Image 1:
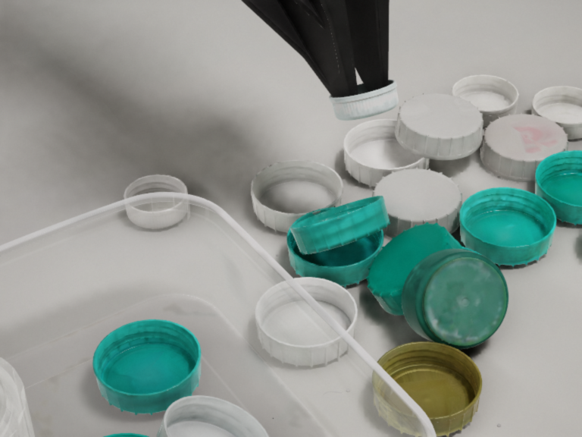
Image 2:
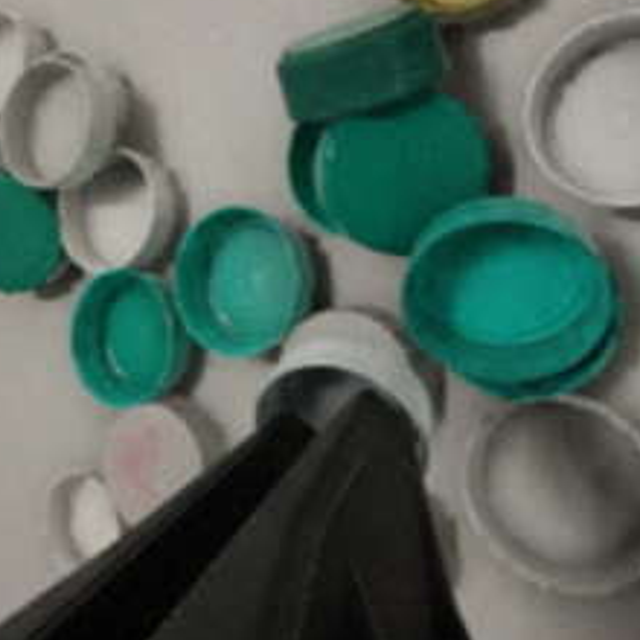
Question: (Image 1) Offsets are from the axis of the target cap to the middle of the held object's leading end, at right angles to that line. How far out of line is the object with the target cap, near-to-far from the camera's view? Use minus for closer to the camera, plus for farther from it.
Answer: -5.1 mm
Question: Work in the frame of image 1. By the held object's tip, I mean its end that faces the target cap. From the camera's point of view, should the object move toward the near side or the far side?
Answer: Toward the far side.
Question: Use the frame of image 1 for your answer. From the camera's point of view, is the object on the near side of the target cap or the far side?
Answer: The near side.
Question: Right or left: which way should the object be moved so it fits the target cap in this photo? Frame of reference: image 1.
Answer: left
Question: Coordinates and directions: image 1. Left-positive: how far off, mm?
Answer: -25.2 mm
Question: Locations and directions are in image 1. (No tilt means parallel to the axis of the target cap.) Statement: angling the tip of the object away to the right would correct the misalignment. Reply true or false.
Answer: true
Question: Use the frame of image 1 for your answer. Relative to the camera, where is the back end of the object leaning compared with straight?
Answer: Toward the camera
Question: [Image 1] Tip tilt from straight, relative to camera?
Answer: 8° away from the camera.
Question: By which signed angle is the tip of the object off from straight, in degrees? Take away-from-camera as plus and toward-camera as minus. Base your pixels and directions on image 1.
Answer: +8°
